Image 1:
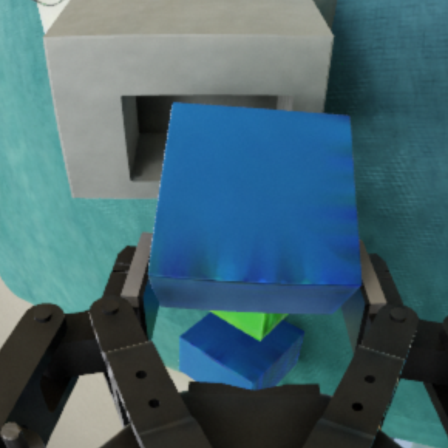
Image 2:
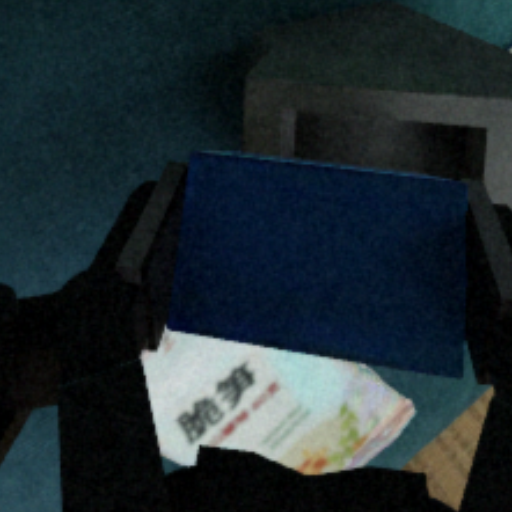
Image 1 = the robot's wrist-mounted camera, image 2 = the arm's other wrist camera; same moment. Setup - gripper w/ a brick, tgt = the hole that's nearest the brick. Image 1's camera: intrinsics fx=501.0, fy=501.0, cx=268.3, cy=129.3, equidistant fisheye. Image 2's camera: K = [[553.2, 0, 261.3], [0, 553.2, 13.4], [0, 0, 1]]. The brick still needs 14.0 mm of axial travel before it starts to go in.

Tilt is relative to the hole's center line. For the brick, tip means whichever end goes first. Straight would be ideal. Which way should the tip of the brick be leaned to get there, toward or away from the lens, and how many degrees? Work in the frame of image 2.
Toward the lens, 23°

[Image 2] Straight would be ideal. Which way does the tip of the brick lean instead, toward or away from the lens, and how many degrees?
Away from the lens, 23°

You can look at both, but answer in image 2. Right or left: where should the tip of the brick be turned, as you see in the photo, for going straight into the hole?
right

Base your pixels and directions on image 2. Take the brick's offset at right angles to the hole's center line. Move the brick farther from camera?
No

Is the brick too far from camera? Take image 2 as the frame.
Yes
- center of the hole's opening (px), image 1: (207, 140)
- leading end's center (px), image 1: (257, 137)
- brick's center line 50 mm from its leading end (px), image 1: (254, 263)
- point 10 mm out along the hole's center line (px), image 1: (207, 154)
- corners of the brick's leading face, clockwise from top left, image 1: (172, 101), (351, 114), (328, 167), (176, 157)
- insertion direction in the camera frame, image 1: [-0.11, -0.55, 0.83]
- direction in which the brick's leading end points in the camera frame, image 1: [0.01, -0.83, 0.56]
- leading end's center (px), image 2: (315, 220)
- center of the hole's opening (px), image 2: (376, 178)
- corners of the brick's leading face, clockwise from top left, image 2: (228, 150), (417, 172), (411, 298), (213, 269)
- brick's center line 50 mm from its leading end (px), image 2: (314, 245)
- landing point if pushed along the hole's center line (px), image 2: (320, 200)
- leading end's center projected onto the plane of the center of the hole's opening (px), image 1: (254, 118)

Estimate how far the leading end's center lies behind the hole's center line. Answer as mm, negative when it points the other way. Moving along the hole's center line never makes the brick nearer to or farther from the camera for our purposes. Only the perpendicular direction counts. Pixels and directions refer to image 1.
-8.8

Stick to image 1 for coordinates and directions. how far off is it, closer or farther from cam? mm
closer, 8.8 mm
